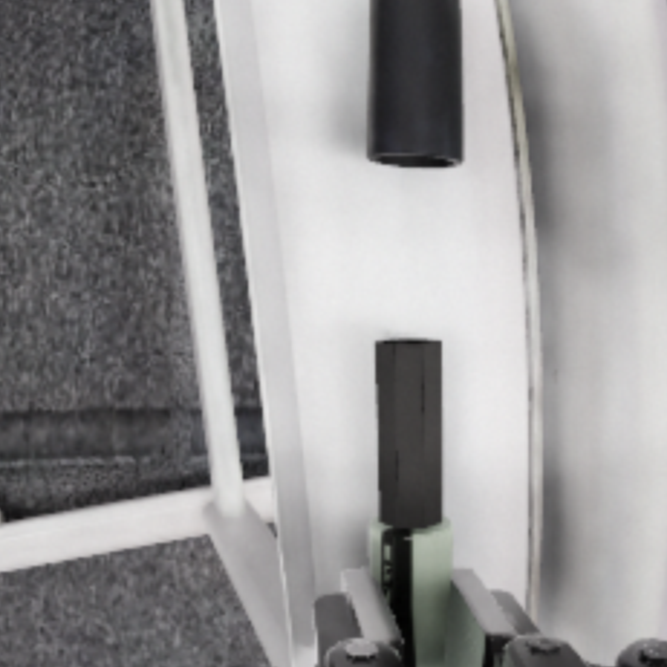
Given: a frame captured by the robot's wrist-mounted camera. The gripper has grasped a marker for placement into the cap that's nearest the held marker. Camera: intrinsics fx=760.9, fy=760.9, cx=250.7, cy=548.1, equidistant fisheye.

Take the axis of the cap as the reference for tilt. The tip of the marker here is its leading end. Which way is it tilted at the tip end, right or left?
left
